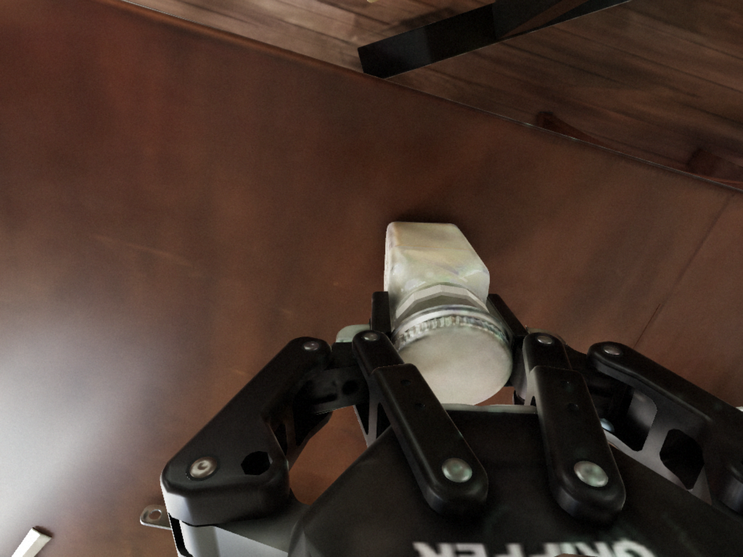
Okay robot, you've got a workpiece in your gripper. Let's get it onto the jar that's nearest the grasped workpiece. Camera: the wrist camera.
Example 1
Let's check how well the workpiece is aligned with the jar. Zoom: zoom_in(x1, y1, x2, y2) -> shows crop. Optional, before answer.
zoom_in(330, 260, 520, 450)
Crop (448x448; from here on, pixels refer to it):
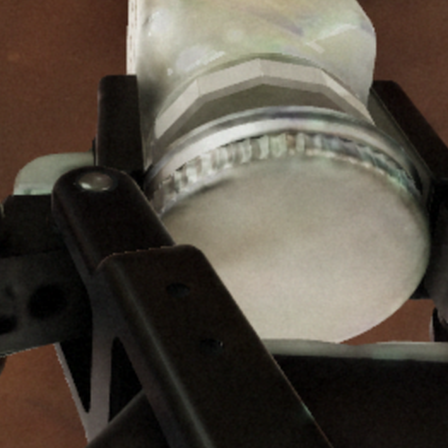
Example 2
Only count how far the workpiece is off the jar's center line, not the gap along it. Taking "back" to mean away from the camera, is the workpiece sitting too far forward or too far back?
too far back
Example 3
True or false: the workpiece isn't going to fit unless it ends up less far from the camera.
True
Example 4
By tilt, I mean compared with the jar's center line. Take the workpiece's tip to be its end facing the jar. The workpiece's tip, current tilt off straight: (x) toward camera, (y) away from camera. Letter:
x
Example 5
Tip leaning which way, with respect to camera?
Toward the camera.
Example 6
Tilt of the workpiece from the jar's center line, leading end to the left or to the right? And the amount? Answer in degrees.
4 degrees right
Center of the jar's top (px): [266, 186]
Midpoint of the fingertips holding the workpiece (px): [240, 118]
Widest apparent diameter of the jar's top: 242 px
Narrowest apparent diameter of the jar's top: 207 px
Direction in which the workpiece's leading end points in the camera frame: [0.02, -0.57, 0.82]
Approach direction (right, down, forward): [0.02, -0.37, 0.93]
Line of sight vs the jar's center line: 32 degrees
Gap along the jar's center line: 5.7 mm
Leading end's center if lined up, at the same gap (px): [272, 205]
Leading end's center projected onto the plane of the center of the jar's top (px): [268, 196]
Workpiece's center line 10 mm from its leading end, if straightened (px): [284, 253]
